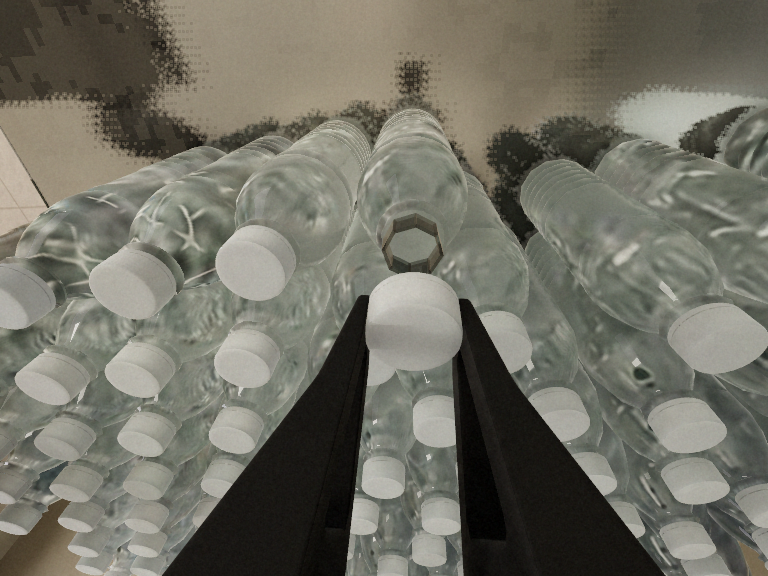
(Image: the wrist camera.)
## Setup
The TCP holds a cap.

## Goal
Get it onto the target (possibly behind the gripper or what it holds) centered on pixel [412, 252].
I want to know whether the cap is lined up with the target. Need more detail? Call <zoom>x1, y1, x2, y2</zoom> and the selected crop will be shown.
<zoom>300, 170, 520, 390</zoom>
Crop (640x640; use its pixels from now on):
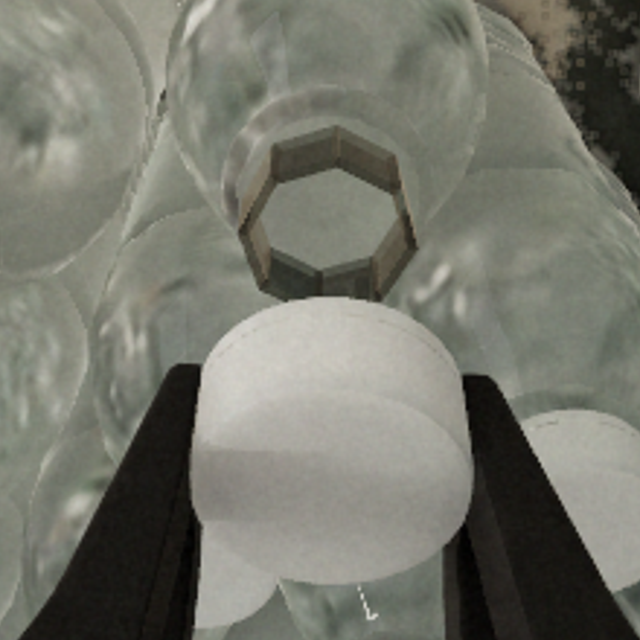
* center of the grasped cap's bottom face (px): [328, 400]
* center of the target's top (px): [327, 240]
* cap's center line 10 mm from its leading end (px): [329, 467]
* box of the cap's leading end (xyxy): [197, 294, 461, 491]
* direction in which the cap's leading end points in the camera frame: [0.06, -0.62, 0.78]
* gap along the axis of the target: 27 mm
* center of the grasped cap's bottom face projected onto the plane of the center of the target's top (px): [327, 276]
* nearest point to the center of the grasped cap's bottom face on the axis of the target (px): [329, 360]

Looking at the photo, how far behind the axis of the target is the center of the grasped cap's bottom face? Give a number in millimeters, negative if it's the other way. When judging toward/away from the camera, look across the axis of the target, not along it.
5

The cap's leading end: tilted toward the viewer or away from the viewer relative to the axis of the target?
toward

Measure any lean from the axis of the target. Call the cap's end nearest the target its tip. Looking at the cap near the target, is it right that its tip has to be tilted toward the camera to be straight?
No
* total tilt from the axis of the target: 5 deg
